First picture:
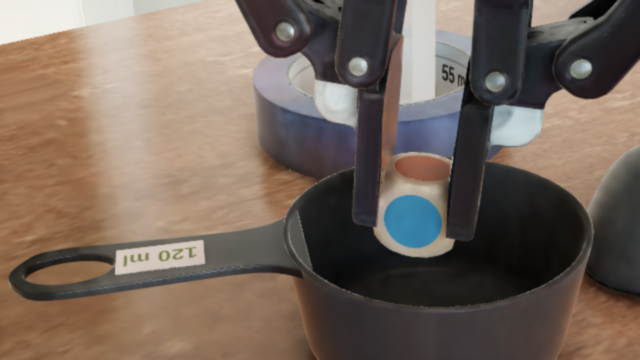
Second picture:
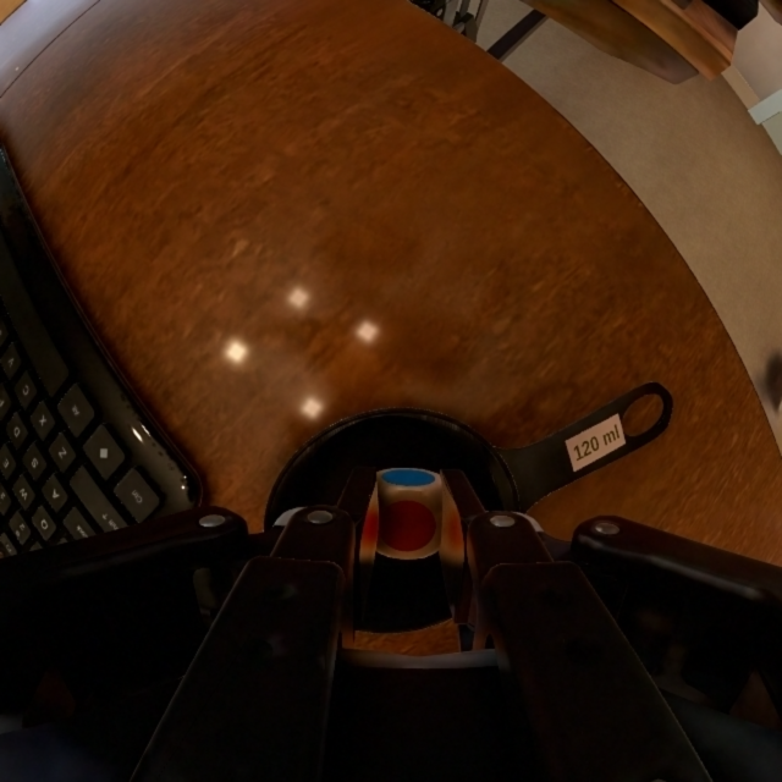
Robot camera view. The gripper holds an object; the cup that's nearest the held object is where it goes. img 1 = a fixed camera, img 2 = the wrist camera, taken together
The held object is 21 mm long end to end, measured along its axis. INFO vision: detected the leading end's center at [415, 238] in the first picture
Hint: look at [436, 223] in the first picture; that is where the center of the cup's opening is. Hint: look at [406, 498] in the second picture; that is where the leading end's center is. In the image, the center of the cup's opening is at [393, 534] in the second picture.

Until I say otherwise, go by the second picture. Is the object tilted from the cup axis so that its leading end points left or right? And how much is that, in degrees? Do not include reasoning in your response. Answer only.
6° right

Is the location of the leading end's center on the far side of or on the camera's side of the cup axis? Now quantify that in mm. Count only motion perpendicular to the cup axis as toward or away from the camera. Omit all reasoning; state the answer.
12.4 mm to the camera's side

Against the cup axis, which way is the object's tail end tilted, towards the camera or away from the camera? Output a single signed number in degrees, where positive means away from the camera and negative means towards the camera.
+1

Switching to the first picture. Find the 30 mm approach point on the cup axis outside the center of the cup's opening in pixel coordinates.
[437, 127]

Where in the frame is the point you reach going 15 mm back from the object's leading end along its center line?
[421, 189]

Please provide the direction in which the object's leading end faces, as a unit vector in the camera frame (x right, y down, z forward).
[-0.06, 0.89, 0.45]

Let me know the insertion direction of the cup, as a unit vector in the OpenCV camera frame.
[0.04, 0.88, 0.47]

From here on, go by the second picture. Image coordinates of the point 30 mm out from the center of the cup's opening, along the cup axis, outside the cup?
[400, 579]

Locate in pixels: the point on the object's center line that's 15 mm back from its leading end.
[406, 517]

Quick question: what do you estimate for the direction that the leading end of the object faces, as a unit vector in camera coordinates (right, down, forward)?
[0.04, -0.09, 1.00]

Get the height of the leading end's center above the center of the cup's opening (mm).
3.0

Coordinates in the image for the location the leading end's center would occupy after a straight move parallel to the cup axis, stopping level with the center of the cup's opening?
[405, 495]

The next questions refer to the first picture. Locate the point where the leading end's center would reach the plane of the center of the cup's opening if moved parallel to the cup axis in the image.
[415, 248]

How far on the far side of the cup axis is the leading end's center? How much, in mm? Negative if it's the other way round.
-12.9

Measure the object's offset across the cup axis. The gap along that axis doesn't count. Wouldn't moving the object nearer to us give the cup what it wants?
No

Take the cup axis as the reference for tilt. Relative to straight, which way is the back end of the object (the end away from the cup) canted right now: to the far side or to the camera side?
Far side

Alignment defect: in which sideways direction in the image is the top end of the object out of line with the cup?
Right

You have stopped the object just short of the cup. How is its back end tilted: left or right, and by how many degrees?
Right, 6°
